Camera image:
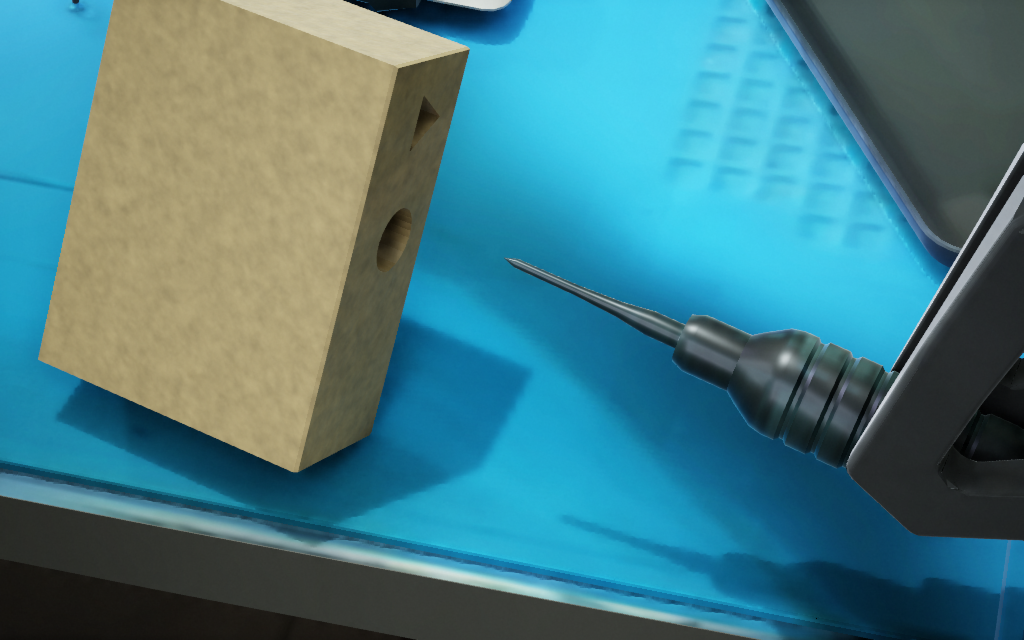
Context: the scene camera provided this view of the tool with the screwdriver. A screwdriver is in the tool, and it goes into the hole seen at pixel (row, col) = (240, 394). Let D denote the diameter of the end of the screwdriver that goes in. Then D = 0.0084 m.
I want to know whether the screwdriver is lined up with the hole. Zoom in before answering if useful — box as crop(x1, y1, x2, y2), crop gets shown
crop(240, 0, 740, 500)
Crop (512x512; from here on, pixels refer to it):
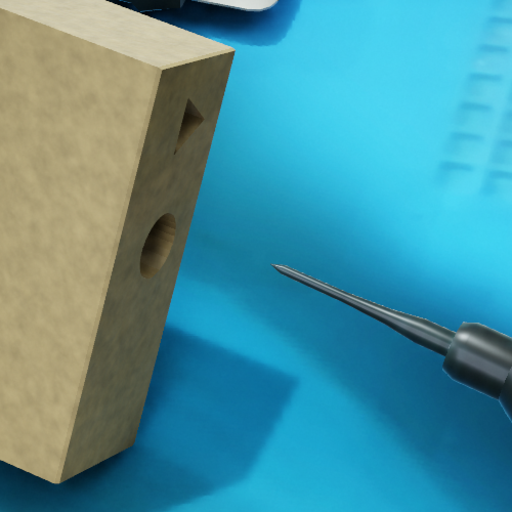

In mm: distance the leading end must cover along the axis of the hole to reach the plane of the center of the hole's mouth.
20 mm

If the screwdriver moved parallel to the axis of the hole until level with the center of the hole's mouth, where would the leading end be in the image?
(144,214)

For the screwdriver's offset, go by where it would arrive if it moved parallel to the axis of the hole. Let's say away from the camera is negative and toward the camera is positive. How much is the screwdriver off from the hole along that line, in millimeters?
+9 mm

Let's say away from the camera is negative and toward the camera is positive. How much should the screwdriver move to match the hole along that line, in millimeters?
-9 mm

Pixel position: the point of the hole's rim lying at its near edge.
(145,241)

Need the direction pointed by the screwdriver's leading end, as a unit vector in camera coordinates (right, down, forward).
[-0.90, -0.41, 0.16]

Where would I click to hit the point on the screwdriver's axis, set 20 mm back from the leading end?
(403,323)

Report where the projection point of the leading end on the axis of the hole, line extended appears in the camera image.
(280,295)

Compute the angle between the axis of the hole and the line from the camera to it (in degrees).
68

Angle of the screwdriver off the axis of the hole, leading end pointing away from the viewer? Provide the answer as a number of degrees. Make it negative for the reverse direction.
-10

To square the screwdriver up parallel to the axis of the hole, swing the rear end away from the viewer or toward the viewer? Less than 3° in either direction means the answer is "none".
toward

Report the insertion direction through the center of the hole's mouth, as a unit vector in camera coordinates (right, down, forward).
[-0.87, -0.36, 0.33]

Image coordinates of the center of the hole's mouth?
(157,246)

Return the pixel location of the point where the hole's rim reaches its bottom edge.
(144,278)

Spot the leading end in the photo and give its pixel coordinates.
(270,263)

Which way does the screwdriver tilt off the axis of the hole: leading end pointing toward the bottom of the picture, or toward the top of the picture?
up

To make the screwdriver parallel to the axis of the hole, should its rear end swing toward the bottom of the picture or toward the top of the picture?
up
